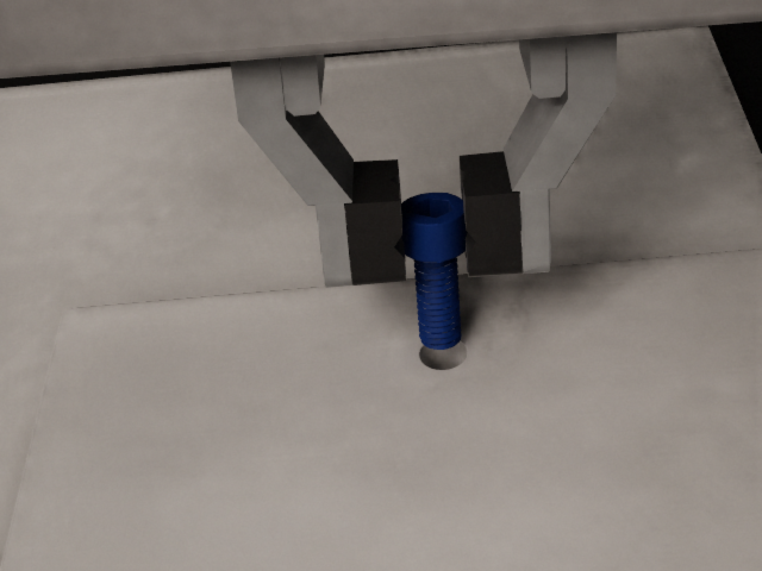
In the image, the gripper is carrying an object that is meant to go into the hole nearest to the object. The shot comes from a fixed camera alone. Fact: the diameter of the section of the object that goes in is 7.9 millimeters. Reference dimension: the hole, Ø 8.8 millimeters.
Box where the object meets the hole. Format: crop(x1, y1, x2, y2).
crop(330, 240, 530, 440)
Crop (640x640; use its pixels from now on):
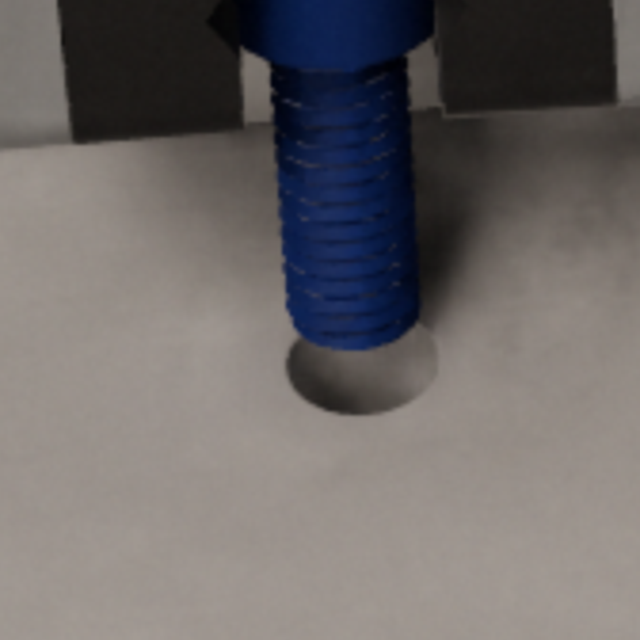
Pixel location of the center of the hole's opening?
(363, 360)
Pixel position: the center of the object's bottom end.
(354, 312)
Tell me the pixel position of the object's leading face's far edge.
(350, 276)
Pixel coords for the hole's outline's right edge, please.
(438, 353)
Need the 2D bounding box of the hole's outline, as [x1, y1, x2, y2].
[288, 309, 437, 413]
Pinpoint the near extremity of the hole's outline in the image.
(367, 412)
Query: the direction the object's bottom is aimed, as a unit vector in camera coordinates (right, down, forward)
[0.07, 0.85, 0.51]
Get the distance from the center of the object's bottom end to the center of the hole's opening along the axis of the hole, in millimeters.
1.5
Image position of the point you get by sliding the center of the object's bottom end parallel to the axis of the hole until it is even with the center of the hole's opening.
(355, 331)
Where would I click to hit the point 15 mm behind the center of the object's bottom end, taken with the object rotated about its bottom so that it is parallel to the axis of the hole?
(336, 117)
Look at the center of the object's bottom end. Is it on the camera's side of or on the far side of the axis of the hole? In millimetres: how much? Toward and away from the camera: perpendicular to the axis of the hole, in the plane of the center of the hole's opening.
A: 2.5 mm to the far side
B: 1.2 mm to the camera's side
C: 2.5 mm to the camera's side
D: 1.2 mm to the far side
A
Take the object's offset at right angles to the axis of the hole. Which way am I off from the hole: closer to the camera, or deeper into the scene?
Deeper into the scene.
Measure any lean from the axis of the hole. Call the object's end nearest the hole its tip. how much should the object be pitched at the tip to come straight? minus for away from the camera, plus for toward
-9°
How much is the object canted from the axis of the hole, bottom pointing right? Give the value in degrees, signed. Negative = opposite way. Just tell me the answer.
-1
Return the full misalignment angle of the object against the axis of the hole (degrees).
9
